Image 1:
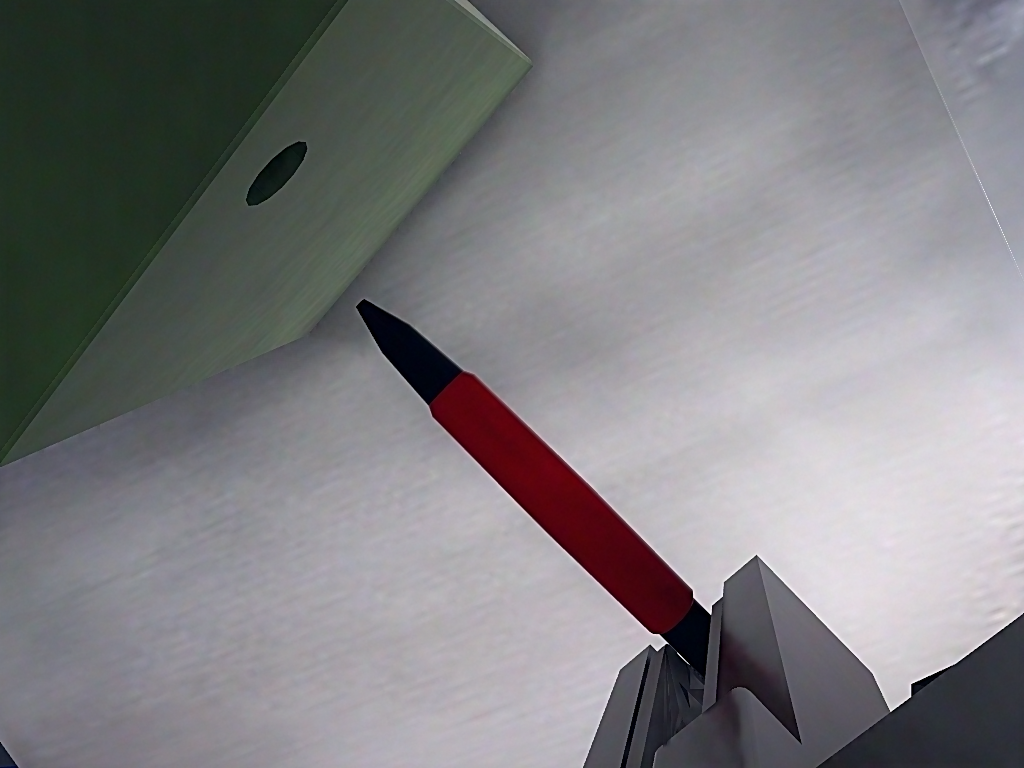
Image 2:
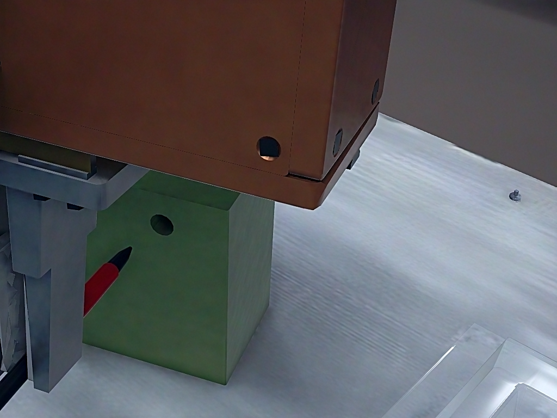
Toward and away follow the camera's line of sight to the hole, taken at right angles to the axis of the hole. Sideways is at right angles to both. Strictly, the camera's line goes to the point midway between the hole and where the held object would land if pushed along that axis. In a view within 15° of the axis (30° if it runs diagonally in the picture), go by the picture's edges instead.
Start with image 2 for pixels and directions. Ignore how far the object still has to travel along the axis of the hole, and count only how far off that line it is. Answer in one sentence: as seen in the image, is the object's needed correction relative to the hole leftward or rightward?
Its needed correction is rightward.
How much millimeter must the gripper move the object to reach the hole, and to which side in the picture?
3.3 mm to the right
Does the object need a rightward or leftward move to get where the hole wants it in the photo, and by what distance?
Rightward, 3.3 mm
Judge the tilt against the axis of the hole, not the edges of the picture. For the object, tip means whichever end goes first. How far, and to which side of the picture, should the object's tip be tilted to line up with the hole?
2.1° to the left
